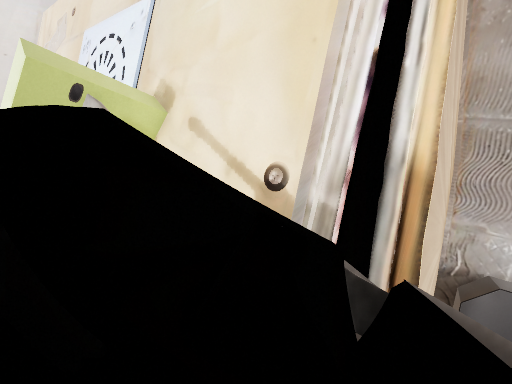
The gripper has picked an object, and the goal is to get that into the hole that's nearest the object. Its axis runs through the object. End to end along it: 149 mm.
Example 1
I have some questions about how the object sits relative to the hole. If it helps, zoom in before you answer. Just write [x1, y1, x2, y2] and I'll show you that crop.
[20, 20, 120, 120]
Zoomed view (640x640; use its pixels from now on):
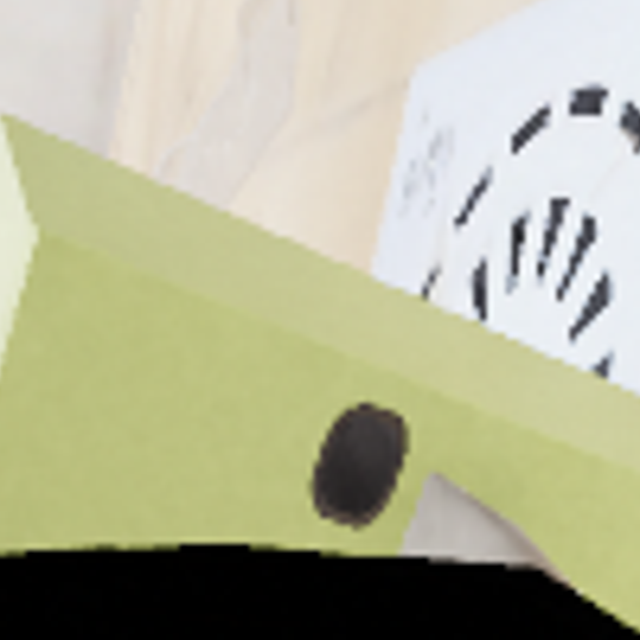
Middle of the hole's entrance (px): [359, 466]
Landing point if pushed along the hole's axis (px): [355, 387]
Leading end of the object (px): [420, 514]

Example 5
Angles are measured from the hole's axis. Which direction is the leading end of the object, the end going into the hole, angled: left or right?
left

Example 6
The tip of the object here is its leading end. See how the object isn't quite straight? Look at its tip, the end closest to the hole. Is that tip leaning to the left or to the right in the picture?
Left
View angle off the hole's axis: 24°

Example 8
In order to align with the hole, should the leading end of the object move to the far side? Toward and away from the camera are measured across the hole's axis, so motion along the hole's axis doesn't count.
Yes

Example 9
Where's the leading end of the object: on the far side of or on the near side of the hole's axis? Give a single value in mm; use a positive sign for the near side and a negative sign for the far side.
6.4
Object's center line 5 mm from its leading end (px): [454, 543]

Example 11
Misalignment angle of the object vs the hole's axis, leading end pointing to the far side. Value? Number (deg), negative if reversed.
-5

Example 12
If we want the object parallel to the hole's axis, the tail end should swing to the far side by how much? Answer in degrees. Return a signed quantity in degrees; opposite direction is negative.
-5
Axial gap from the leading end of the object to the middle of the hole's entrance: 24.4 mm
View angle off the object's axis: 33°
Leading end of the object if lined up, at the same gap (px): [423, 597]
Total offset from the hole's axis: 6.8 mm
